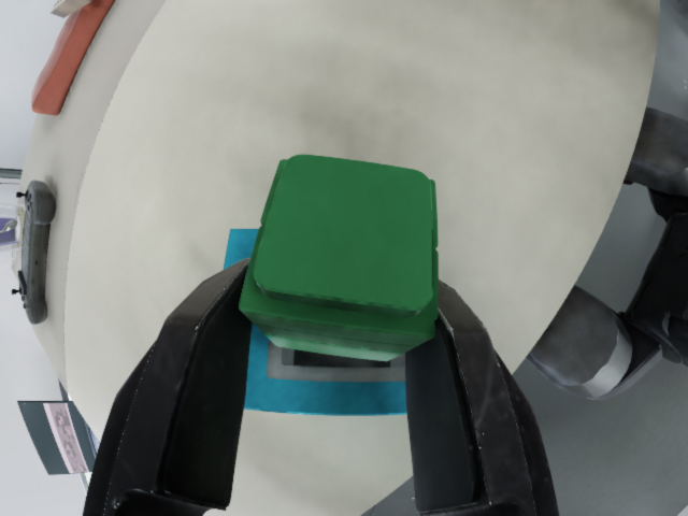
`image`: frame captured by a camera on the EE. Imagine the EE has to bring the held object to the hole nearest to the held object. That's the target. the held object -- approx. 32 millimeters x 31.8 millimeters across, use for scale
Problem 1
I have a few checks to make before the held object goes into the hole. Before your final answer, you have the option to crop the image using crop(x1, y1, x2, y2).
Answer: crop(150, 140, 410, 400)
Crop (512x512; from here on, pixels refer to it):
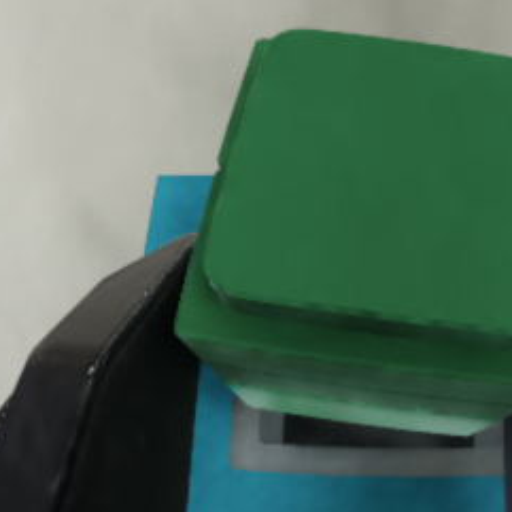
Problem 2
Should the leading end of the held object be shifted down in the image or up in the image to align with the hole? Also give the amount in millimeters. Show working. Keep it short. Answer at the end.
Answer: Leading end at (373, 316), hole at (382, 330)
Gap along the axis ≈ 8.3 mm
Pushed straight in, it lands at (372, 329)
Its miss has a component of 0.7 px up in the image
Scale that way ≈ 6.08 px/mm
Offset = 0.7 / 6.08 = 0.1 mm
=> 0.1 mm down
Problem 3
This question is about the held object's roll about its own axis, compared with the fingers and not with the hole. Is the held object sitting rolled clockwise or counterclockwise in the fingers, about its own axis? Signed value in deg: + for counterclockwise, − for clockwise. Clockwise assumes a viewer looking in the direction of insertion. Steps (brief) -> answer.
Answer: Across its leading end, its midline runs from (265, 300) to (480, 330)
Square in the fingers, that would run from (264, 311) to (480, 319)
So it's rolled about 6° clockwise
=> -6
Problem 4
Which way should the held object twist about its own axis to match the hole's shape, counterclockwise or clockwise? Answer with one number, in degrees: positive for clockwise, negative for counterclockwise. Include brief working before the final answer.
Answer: Across its leading end, its midline runs from (265, 300) to (480, 330)
Matched to the hole, that would run from (264, 312) to (480, 319)
So it's rolled about 6° clockwise
=> -6
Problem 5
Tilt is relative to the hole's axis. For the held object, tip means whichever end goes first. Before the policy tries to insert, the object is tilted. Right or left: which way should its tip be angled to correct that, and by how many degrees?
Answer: Right, 2 degrees
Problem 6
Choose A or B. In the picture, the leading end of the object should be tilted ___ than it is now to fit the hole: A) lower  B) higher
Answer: B
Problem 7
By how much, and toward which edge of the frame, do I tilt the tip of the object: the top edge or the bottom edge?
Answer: 2° toward the top edge
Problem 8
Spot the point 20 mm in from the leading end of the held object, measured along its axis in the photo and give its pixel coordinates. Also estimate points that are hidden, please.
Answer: (380, 266)
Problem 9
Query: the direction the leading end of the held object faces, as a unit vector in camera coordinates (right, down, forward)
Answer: [-0.06, 0.42, 0.91]
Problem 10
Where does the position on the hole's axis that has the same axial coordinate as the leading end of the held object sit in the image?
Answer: (383, 317)
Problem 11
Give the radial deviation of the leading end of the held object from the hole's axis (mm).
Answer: 1.5
